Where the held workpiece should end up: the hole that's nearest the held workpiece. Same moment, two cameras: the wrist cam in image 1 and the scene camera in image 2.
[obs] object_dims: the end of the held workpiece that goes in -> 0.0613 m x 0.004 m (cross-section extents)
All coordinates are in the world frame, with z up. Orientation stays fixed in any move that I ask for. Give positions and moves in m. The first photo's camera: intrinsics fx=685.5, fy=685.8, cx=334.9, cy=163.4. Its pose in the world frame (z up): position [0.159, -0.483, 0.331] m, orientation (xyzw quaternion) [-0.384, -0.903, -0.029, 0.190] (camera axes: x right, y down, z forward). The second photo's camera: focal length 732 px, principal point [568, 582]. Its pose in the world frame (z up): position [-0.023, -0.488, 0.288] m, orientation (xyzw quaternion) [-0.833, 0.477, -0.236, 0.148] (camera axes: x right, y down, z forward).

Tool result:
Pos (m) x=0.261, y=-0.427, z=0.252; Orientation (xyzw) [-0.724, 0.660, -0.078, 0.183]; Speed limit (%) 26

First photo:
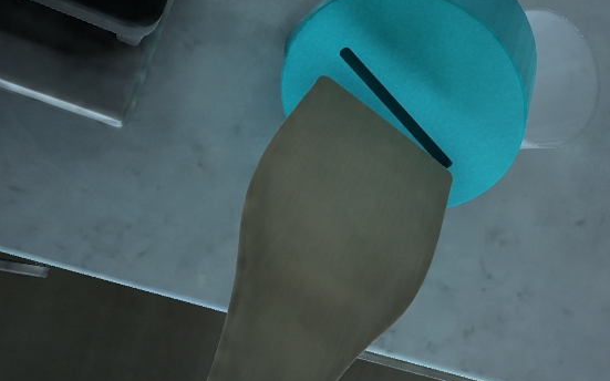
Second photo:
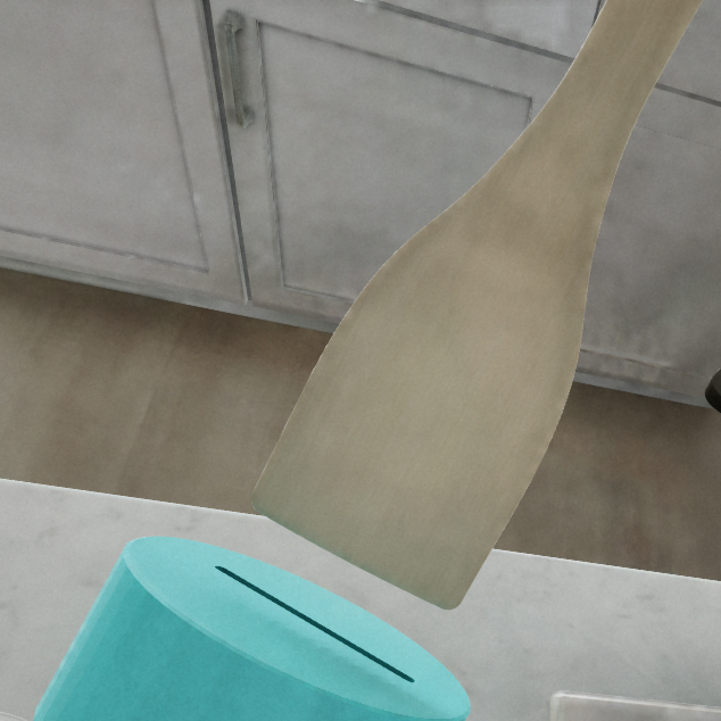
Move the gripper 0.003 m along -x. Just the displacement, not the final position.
x=-0.003, y=0.000, z=0.000
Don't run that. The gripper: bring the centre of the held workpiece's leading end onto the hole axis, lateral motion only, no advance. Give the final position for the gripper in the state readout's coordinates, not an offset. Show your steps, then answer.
Now at x=0.261, y=-0.427, z=0.252
Move by x=0.003, y=0.002, z=-0.004
x: 0.261 + 0.003 = 0.264
y: -0.427 + 0.002 = -0.425
z: 0.252 - 0.004 = 0.248
Answer: x=0.264, y=-0.425, z=0.248
